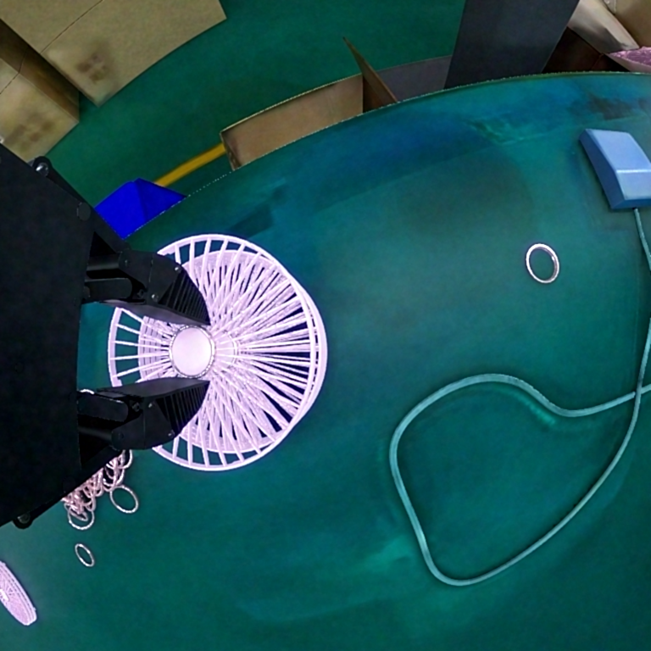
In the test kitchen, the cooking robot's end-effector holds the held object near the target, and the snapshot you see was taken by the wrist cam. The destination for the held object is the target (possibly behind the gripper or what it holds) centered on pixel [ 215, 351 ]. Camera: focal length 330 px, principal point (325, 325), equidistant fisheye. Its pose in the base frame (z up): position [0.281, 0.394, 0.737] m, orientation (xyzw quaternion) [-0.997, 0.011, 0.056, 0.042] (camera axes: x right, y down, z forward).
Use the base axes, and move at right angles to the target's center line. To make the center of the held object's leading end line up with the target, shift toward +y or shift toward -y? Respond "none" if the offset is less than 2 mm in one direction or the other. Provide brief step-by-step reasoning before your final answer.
Move toward the bottom of the picture ≈ -0.6 mm, along [-0.02, -1.00, 0.00]
Move further from the camera ≈ 0.5 mm, along [-1.00, 0.02, 0.00]
y: -0.6 × -1.0 + 0.5 × 0.02 = 0.6 mm
=> none
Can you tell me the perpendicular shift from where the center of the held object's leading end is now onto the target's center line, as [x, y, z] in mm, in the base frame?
[-0.5, 0.6, 0.0]
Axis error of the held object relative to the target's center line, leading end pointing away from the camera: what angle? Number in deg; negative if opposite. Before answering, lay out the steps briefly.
If it were straight, the held object would be seen about 28° from end-on
It's seen about 29° from end-on
Its back end leans 29 - 28 = 1° further from the camera, so its leading end points nearer to the camera
=> -1
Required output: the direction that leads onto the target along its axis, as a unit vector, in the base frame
[0.00, 0.00, -1.00]
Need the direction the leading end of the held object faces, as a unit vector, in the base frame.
[0.01, -0.01, -1.00]
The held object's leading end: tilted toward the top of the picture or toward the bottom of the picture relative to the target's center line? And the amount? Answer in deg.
Down, 1°
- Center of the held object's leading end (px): (200, 352)
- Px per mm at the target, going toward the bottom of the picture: 1.5
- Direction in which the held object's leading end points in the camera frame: [0.12, 0.09, 0.99]
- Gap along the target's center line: 22.9 mm
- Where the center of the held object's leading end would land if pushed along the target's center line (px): (216, 352)
